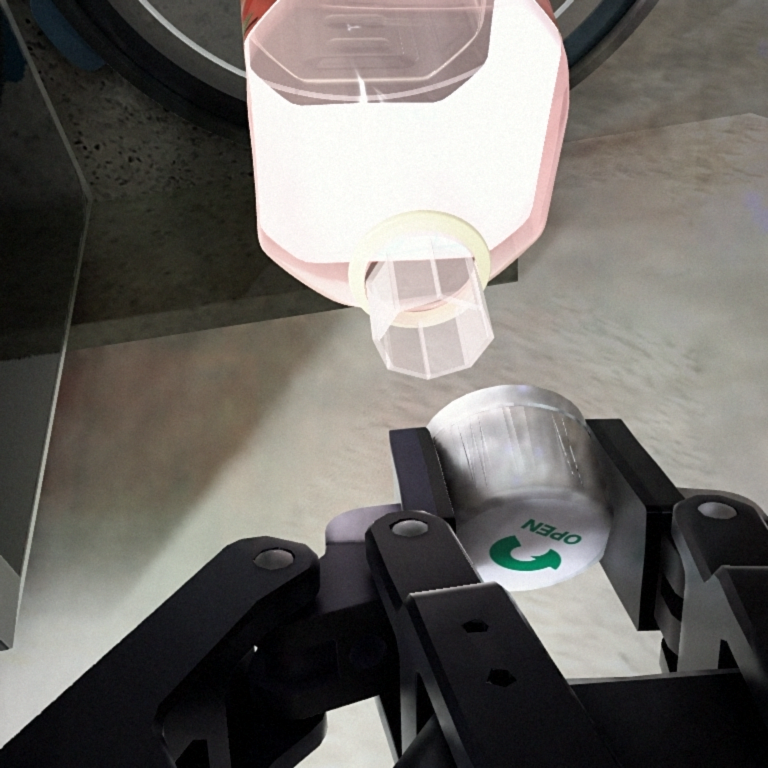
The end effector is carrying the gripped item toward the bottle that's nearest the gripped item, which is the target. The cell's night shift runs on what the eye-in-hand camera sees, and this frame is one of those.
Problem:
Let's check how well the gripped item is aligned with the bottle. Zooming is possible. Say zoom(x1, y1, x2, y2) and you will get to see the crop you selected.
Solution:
zoom(260, 220, 710, 670)
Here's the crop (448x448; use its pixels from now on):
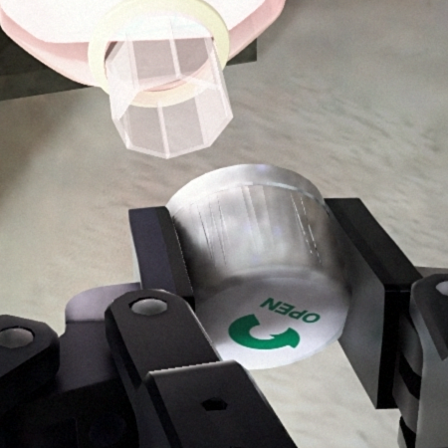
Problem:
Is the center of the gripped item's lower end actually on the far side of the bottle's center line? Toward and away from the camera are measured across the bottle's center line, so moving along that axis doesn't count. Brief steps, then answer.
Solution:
Leading end at [240, 220], bottle at [173, 118]
Gap along the axis ≈ 29.8 mm
Pushed straight on, it lands at [214, 107]
Its miss has a component of 3.2 px to the near side
Scale that way ≈ 3.32 px/mm
Offset = 3.2 / 3.32 = 1.0 mm
So: No
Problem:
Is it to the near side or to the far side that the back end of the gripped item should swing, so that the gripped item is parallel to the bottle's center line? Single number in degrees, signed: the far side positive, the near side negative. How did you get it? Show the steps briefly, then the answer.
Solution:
Leading end at [240, 220]
20 mm back along its center line: [258, 309]
If it were straight, that would be at [261, 313]
The difference has a component of 3.6 px to the near side
At about 3.05 px/mm, that's 3.6 / 3.05 = 1.2 mm
Its back end leans asin(1.2 / 20) = 3° that way, so its leading end points to the far side
So: 3
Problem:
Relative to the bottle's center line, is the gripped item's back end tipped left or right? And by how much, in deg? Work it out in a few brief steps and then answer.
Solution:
Leading end at [240, 220]
20 mm back along its center line: [258, 309]
If it were straight, that would be at [261, 313]
The difference has a component of 1.6 px left
At about 5.9 px/mm, that's 1.6 / 5.9 = 0.3 mm
Its back end leans asin(0.3 / 20) = 1° that way, so its leading end points right
So: 1° left
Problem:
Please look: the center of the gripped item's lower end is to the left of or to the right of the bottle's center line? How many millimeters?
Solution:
8.8 mm right
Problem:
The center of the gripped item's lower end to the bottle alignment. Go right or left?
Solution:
Left
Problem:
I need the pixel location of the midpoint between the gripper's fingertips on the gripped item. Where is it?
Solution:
[241, 251]
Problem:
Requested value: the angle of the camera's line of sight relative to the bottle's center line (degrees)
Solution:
47
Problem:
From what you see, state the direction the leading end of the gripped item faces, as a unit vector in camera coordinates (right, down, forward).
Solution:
[-0.07, -0.71, 0.70]
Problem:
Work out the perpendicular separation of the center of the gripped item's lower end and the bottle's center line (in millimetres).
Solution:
8.9
